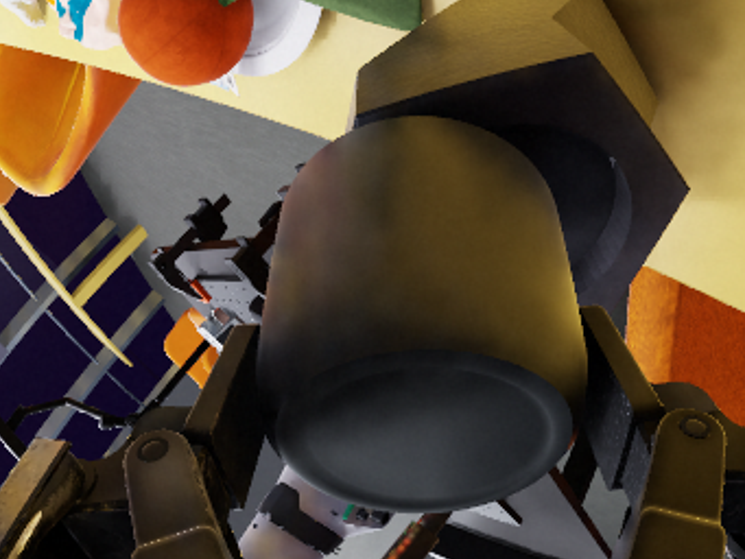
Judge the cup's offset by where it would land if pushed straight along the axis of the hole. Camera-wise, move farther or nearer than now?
Farther

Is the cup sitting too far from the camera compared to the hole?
No

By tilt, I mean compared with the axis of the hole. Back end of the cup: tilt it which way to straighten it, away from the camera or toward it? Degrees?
Away from the camera, 7°

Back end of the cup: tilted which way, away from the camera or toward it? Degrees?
Toward the camera, 7°

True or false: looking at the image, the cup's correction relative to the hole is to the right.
True

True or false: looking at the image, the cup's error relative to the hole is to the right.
False

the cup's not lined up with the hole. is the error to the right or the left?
to the left

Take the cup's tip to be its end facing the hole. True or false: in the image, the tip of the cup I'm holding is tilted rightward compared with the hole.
True

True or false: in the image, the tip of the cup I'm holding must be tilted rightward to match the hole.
False
